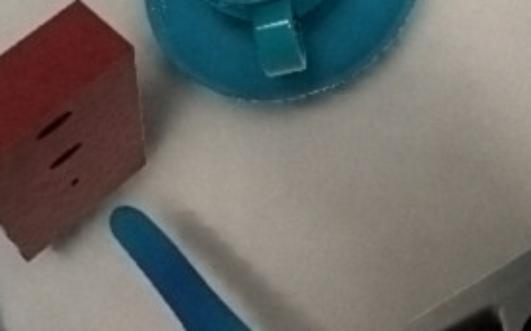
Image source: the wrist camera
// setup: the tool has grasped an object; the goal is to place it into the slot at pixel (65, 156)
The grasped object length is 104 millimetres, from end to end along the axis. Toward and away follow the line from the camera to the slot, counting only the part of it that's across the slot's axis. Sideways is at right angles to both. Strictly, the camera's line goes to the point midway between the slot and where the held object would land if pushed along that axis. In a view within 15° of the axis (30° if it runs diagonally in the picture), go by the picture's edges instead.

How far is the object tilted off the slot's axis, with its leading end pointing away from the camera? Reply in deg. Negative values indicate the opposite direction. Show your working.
If it were straight, the object would be seen about 71° from end-on
It's seen about 50° from end-on
Its tail end leans 71 - 50 = 21° toward the camera, so its leading end points away from the camera
Answer: 21
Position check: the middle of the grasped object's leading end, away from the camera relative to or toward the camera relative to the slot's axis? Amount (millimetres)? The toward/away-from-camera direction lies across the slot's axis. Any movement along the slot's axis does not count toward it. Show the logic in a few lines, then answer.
Leading end at (116, 210), slot at (65, 156)
Gap along the axis ≈ 21.1 mm
Pushed straight in, it lands at (74, 165)
Its miss has a component of 12.6 px away from the camera
Scale that way ≈ 1.32 px/mm
Offset = 12.6 / 1.32 = 9.5 mm
Answer: Away, 9.5 mm
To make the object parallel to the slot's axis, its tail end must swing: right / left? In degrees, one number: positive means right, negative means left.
2
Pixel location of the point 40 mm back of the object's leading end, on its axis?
(192, 300)
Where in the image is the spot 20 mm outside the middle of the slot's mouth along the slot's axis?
(106, 200)
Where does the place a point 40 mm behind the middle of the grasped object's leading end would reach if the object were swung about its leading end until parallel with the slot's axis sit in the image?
(209, 309)
